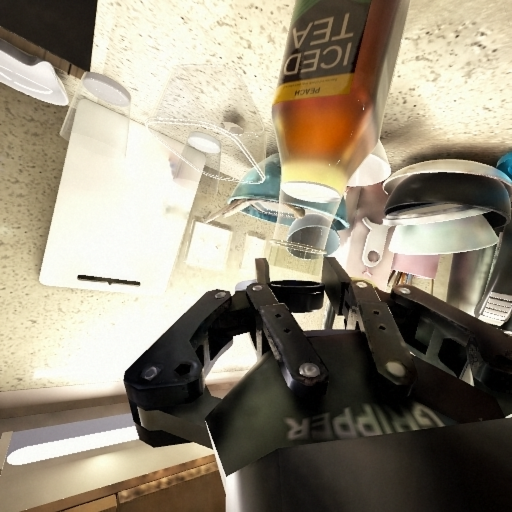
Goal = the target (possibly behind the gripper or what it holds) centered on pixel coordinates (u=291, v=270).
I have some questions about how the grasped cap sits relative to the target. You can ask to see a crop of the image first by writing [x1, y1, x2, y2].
[260, 230, 390, 360]
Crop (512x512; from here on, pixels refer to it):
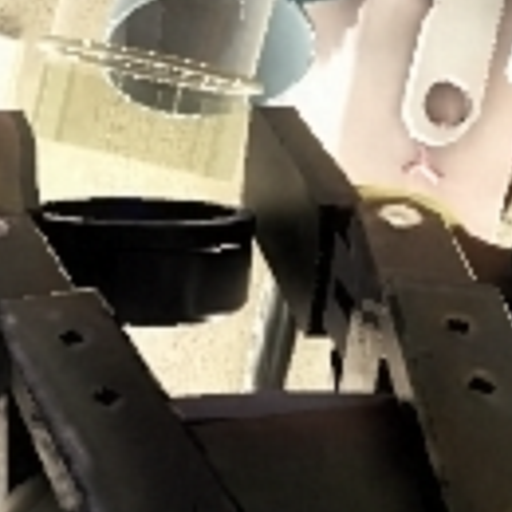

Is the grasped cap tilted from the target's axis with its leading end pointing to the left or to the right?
left
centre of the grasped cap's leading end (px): [134, 208]
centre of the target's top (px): [125, 157]
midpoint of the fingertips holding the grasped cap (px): [129, 160]
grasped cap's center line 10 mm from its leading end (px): [134, 268]
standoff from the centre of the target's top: 8.1 mm
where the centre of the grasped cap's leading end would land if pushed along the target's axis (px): [145, 162]
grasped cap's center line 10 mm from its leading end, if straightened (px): [121, 266]
